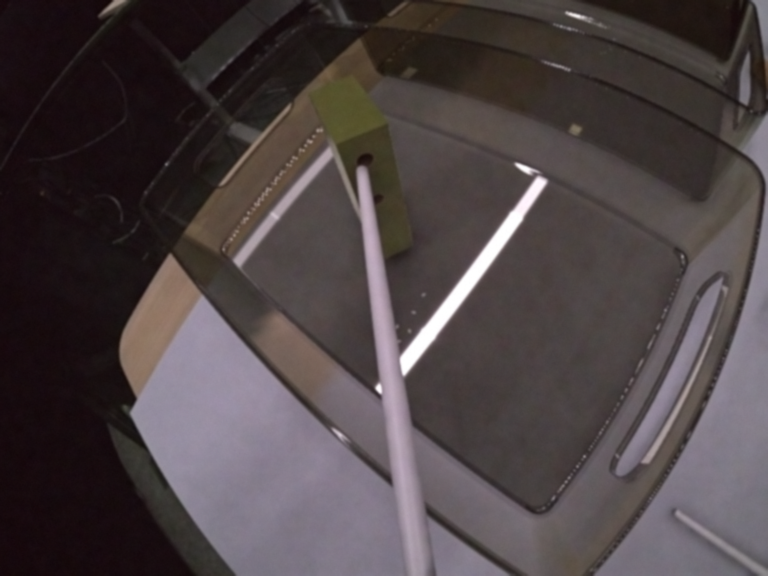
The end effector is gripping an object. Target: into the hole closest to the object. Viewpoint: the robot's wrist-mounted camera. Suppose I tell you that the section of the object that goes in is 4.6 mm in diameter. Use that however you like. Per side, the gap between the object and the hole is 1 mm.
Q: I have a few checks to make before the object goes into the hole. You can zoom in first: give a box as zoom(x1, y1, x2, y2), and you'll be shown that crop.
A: zoom(320, 130, 420, 230)
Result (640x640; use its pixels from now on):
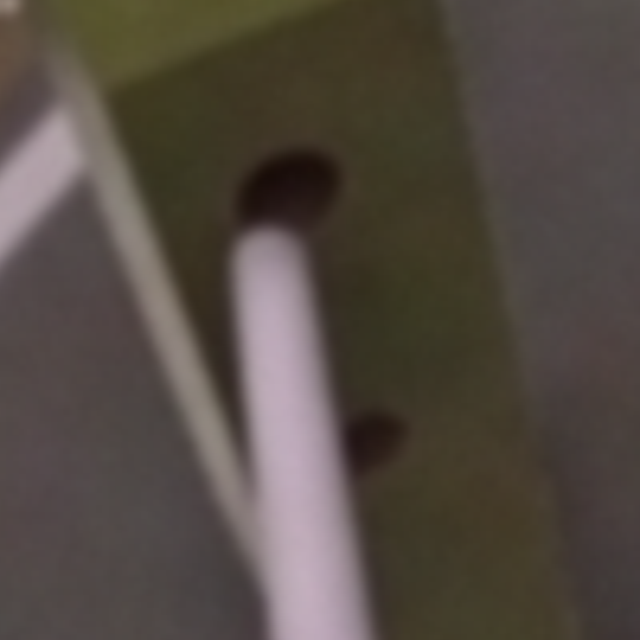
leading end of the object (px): (267, 249)
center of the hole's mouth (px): (288, 194)
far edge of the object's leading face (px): (280, 275)
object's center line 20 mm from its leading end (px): (300, 486)
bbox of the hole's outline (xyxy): [234, 149, 341, 238]
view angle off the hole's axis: 44.9°
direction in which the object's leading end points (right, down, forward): [-0.13, -0.83, 0.55]
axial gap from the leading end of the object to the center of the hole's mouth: 1.5 mm
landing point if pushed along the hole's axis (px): (258, 233)
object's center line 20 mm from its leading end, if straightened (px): (400, 492)

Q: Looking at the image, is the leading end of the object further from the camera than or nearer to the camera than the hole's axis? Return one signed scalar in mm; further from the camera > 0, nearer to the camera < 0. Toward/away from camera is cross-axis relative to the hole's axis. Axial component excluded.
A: 1.6

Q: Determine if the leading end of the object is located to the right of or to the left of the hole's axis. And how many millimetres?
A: left, 2.6 mm

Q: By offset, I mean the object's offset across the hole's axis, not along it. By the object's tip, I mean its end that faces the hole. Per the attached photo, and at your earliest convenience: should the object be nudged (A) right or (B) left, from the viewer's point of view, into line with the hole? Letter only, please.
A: A

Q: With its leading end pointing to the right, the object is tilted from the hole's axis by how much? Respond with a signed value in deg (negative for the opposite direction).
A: 12.4

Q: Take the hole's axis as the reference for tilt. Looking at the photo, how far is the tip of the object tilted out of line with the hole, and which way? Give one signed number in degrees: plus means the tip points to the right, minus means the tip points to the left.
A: 12.4°

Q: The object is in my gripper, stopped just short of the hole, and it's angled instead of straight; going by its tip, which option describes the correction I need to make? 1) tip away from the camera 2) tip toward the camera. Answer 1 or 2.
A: 2
